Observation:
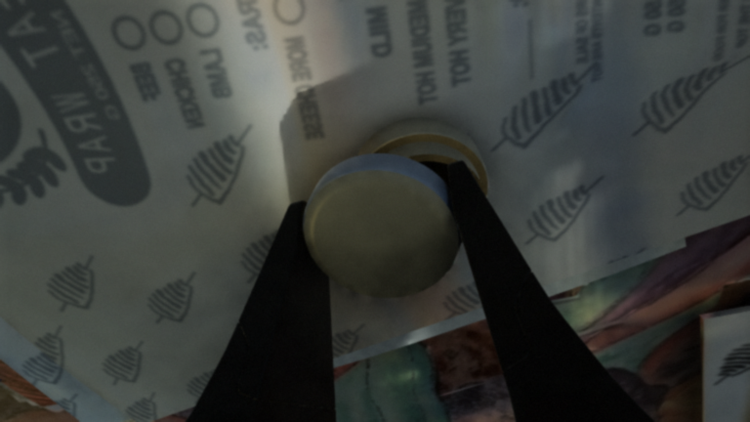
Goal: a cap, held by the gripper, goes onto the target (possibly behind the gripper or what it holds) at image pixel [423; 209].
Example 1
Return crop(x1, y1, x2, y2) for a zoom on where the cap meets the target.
crop(210, 50, 530, 370)
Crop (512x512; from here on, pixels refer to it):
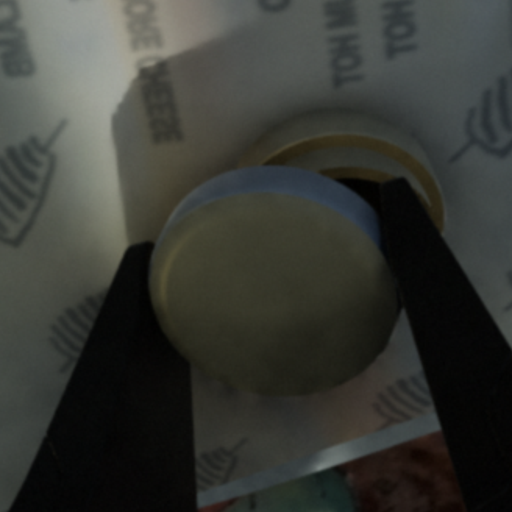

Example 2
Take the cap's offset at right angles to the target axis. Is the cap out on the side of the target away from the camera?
No

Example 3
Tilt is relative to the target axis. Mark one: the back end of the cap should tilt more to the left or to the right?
right

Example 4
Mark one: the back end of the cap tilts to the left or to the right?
left

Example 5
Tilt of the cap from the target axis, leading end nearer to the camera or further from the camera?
further

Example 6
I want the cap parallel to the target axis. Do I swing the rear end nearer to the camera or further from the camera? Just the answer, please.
further

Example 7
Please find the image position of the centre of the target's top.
x=341, y=254

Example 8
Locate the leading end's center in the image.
x=277, y=274

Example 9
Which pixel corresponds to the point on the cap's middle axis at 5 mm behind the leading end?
x=273, y=291

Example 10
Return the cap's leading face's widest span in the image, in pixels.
243

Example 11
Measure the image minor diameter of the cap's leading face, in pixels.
201

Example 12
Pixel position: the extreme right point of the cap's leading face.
x=401, y=267

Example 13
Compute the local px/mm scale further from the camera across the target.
4.8

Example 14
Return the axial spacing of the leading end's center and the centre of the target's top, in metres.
0.0058

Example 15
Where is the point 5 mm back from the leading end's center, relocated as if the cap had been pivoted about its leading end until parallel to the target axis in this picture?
x=279, y=293

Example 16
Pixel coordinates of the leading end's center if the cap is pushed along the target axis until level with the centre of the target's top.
x=276, y=254

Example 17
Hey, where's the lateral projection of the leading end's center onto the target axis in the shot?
x=345, y=275

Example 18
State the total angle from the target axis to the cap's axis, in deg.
10
